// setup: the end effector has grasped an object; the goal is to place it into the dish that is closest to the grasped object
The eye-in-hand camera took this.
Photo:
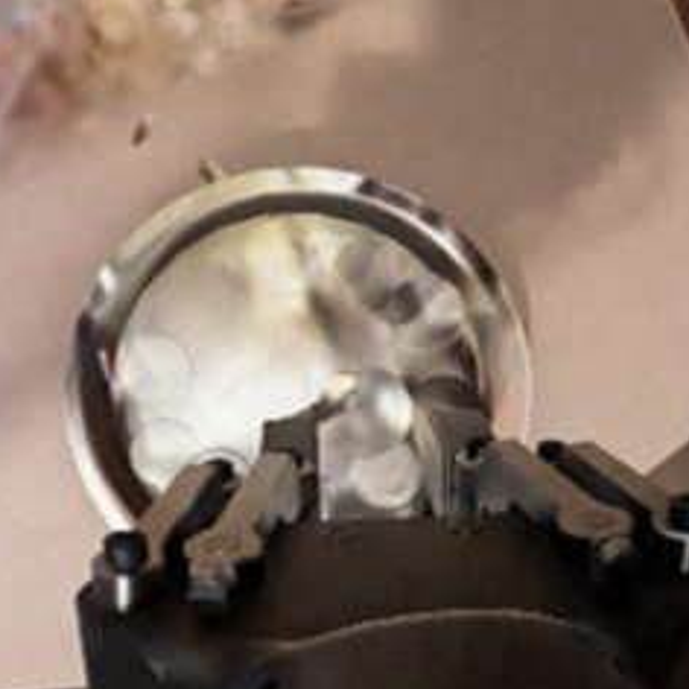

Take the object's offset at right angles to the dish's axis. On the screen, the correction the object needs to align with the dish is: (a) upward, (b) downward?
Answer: (b) downward
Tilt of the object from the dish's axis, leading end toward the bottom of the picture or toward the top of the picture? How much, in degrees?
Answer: Can't tell exactly from this view: probably between 8.0° up and 26.0° down. A closer look or another angle would help.
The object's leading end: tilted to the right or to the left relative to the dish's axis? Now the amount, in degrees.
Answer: Can't tell exactly from this view: probably between 16.0° left and 18.0° right. I'd look again from closer, or from another side.
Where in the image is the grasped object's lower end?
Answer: [363, 411]
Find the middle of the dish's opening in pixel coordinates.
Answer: [298, 405]
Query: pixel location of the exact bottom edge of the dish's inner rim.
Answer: [297, 602]
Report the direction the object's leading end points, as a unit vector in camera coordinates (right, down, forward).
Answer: [0.00, -0.06, 1.00]
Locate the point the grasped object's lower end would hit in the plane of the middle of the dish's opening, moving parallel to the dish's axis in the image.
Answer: [351, 370]
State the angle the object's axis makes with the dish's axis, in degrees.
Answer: 2.9°
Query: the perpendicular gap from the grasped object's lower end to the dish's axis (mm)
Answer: 19.9 mm
